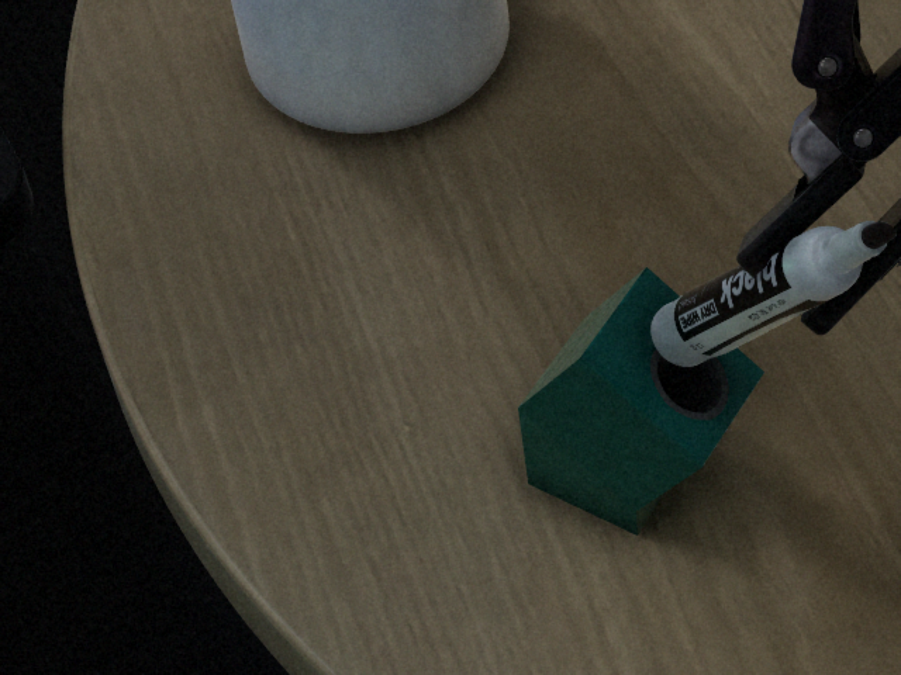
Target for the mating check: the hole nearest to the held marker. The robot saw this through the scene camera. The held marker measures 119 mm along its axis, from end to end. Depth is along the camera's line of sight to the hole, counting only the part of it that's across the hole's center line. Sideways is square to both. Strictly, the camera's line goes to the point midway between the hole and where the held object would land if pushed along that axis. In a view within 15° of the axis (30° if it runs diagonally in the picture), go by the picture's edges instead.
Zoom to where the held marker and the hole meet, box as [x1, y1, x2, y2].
[530, 110, 870, 450]
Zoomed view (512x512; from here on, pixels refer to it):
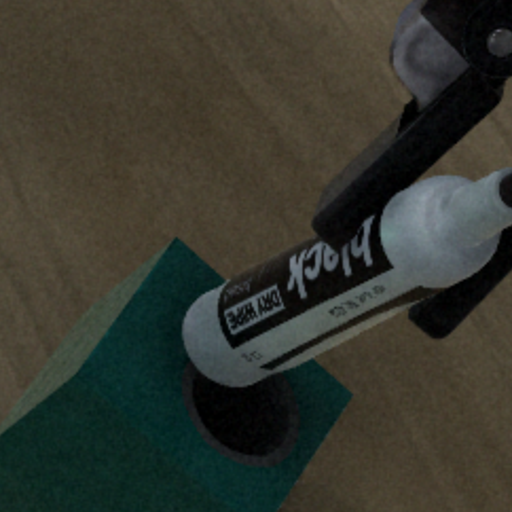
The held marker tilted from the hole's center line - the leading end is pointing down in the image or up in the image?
Up
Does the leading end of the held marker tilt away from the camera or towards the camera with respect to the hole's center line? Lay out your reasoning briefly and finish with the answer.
If it were straight, the held marker would be seen about 40° from end-on
It's seen about 26° from end-on
Its tail end leans 40 - 26 = 14° towards the camera, so its leading end points away from the camera
=> Away
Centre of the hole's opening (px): (240, 405)
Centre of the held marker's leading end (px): (228, 339)
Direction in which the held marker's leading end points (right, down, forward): [-0.31, 0.20, 0.93]
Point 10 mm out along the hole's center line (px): (269, 384)
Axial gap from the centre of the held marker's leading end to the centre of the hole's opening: 4.8 mm
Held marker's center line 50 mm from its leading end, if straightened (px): (378, 224)
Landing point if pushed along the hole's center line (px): (214, 349)
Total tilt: 15°
